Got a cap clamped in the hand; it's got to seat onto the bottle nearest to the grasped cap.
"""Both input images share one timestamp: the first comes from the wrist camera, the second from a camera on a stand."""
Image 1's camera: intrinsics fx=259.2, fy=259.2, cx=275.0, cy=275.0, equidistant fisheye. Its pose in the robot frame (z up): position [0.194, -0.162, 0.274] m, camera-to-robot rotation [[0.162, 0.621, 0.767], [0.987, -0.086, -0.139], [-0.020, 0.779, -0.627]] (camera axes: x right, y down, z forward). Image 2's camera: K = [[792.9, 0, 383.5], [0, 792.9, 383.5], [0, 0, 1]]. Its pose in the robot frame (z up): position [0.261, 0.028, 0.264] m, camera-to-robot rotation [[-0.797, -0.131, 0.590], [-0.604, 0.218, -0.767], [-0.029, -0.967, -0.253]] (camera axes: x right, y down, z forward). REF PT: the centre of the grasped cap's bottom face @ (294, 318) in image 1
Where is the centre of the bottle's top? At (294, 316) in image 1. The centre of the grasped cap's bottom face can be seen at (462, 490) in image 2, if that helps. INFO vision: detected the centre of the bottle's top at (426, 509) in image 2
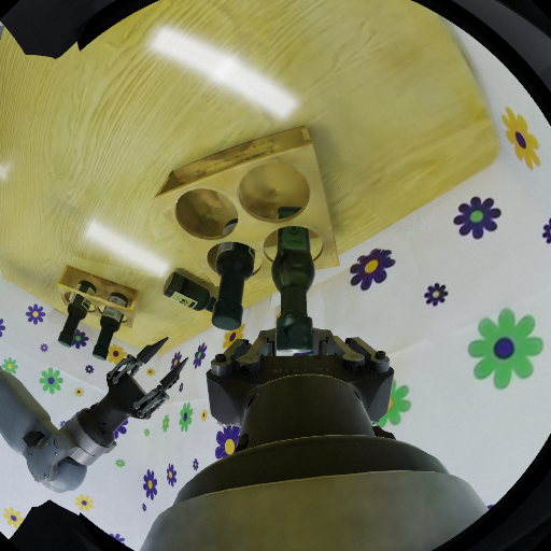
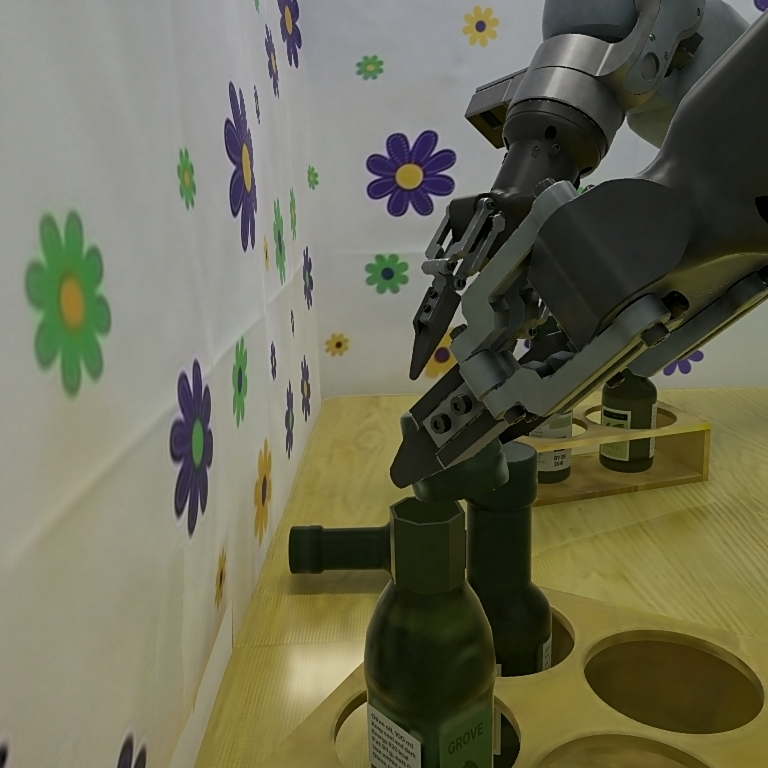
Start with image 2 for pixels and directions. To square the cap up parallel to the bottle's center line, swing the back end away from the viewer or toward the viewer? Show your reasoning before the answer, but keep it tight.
Leading end at (462, 490)
10 mm back along its center line: (456, 461)
If it were straight, that would be at (462, 461)
The difference has a component of 1.8 px away from the viewer
At about 1.07 px/mm, that's 1.8 / 1.07 = 1.7 mm
Its back end leans asin(1.7 / 10) = 10° that way, so its leading end points toward the viewer
=> toward
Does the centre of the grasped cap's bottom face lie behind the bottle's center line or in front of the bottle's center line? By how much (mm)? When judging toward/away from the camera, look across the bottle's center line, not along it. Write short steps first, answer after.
Image 2: leading end at (462, 490), bottle at (426, 509)
Image 1: leading end at (294, 318), bottle at (294, 316)
Let g be the gap along the axis, d the offset away from image 2's camera, and s the offset to the right in image 2
s ≈ 12.2 mm
In image 2 it looks 6.0 mm out along the axis: 0.92 g + 0.4 d - 0.01 s = 6.0
In image 1 it looks -0.2 mm across the axis (right is positive): -0.78 d - 0.62 s = -0.2
Solving: g = 10.8 mm, d = -9.4 mm
=> 9.4 mm in front
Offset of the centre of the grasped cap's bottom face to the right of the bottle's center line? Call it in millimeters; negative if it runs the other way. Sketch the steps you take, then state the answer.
Leading end at (462, 490), bottle at (426, 509)
Gap along the axis ≈ 10.8 mm
Pushed straight on, it lands at (462, 520)
Its miss has a component of 36.1 px to the right
Scale that way ≈ 2.96 px/mm
Offset = 36.1 / 2.96 = 12.2 mm
=> 12.2
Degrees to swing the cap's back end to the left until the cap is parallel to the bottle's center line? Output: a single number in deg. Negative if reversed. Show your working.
Leading end at (462, 490)
10 mm back along its center line: (456, 461)
If it were straight, that would be at (462, 461)
The difference has a component of 6.3 px to the left
At about 3.07 px/mm, that's 6.3 / 3.07 = 2.1 mm
Its back end leans asin(2.1 / 10) = 12° that way, so its leading end points to the right
=> -12
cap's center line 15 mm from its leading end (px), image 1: (294, 335)
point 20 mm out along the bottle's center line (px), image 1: (294, 335)
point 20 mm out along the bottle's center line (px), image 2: (425, 454)
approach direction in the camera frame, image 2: [0.03, 0.97, 0.25]
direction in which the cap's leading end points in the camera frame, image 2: [0.22, 0.97, 0.06]
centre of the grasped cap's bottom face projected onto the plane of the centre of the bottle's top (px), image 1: (294, 307)
